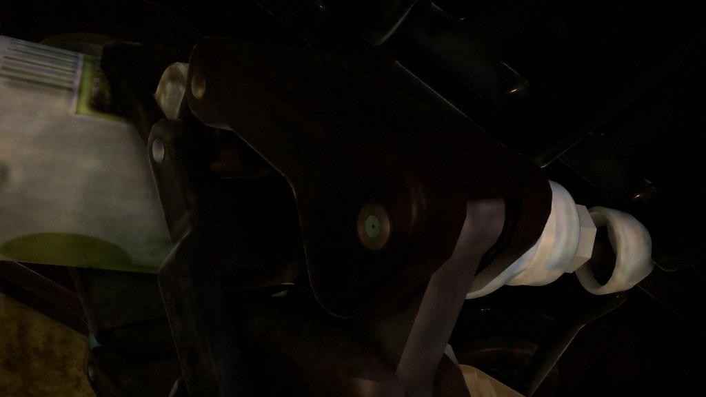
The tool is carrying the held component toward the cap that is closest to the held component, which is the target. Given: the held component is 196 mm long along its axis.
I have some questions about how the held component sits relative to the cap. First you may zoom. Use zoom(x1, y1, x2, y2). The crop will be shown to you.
zoom(460, 150, 650, 340)
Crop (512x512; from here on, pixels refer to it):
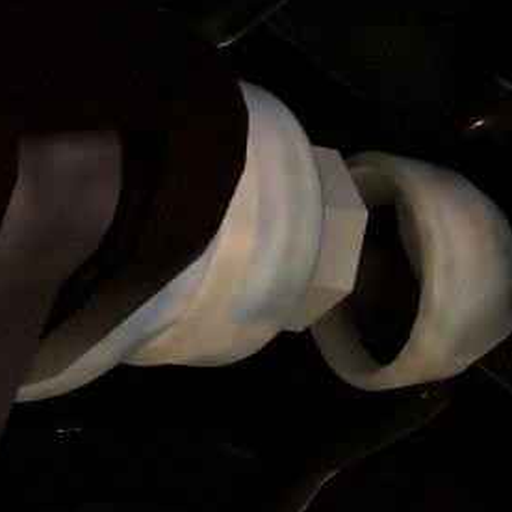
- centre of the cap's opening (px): [360, 269]
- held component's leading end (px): [292, 234]
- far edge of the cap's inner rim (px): [306, 266]
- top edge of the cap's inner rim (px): [361, 165]
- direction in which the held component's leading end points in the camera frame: [0.89, 0.14, 0.43]
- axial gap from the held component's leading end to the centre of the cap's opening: 8.5 mm
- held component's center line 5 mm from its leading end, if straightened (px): [257, 233]
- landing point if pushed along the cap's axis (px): [349, 236]

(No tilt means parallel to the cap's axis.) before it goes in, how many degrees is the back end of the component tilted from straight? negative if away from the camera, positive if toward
+15.1°

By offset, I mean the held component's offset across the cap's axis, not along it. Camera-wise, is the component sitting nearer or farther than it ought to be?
farther

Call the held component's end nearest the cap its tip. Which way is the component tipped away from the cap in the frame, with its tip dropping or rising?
dropping

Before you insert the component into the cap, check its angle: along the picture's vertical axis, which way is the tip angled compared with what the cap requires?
Down
